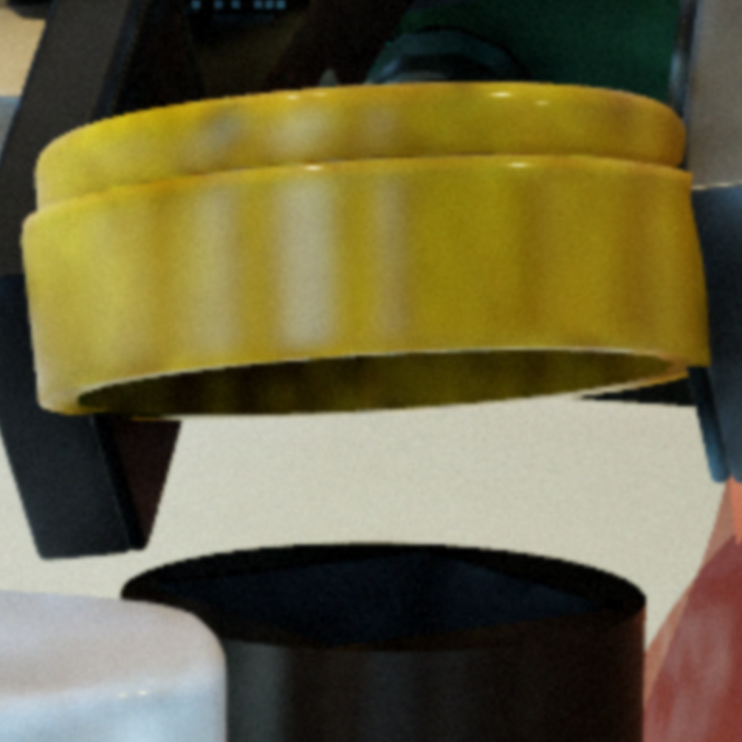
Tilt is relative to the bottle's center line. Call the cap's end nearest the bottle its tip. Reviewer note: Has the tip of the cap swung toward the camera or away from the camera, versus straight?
The tip has swung 15° toward the camera.
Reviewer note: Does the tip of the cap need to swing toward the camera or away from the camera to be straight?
The tip needs to swing 15° away from the camera.
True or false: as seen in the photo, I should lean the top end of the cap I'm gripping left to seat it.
False
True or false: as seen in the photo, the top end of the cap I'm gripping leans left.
True
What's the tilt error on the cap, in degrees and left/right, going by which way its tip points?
4° right
